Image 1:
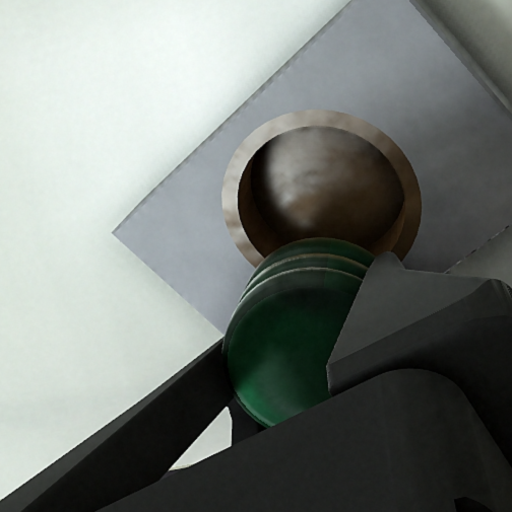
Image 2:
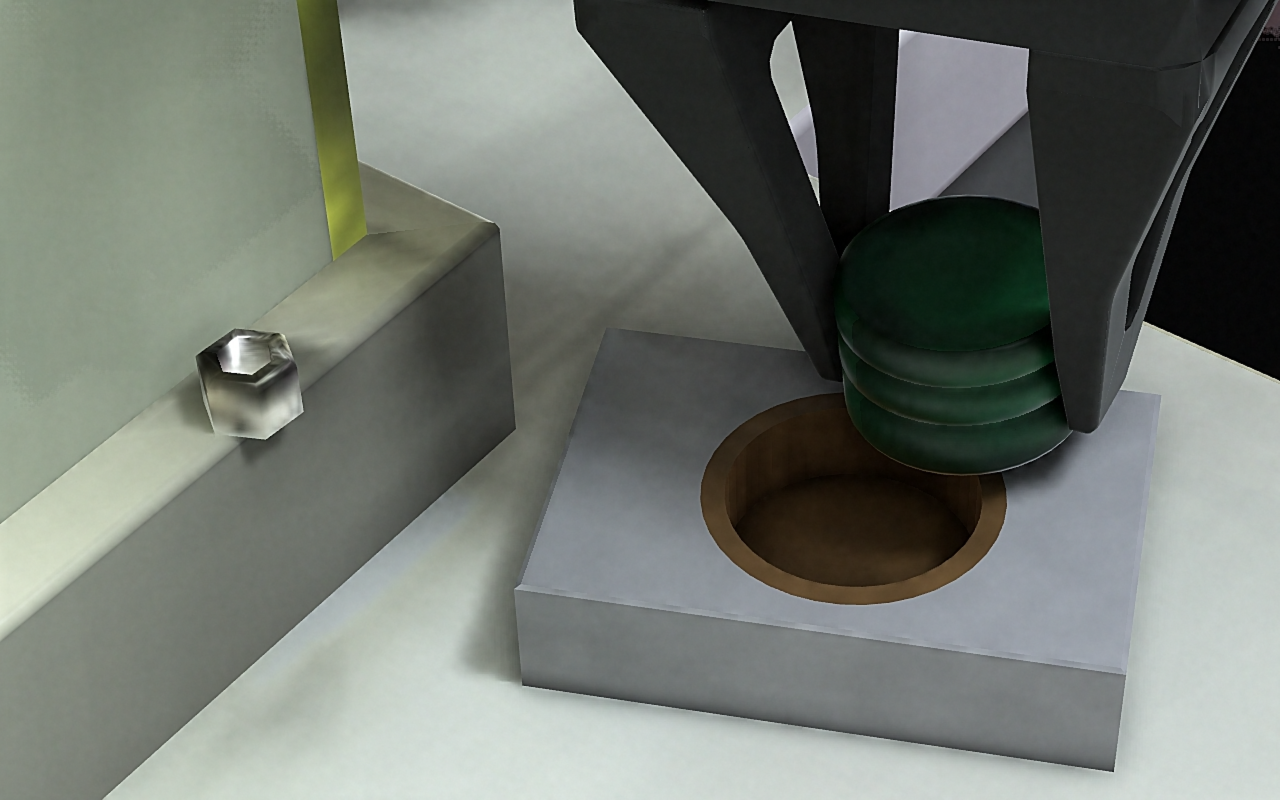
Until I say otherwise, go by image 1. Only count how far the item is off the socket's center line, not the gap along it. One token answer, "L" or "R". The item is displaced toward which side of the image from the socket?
R
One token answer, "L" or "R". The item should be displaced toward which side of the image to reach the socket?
L
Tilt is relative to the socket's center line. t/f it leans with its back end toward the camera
true
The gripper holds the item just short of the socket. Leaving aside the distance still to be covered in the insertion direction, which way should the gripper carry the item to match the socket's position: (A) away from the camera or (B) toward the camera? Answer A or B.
B
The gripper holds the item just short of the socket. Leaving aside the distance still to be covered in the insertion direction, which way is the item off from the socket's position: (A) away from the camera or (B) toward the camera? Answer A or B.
A
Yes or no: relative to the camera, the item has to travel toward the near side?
Yes
